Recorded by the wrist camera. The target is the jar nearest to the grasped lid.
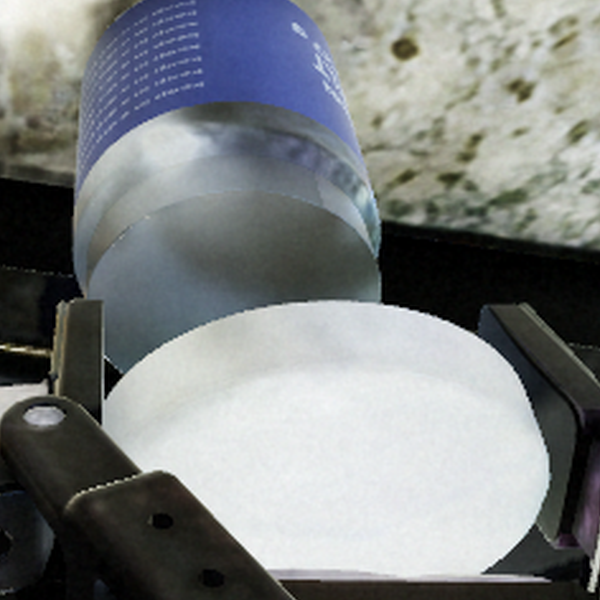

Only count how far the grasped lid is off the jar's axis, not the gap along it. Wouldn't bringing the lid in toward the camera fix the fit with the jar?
No

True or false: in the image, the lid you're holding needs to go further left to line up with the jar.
True

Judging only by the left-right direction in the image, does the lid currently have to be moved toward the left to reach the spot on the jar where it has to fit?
Yes

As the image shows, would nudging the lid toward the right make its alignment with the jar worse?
Yes
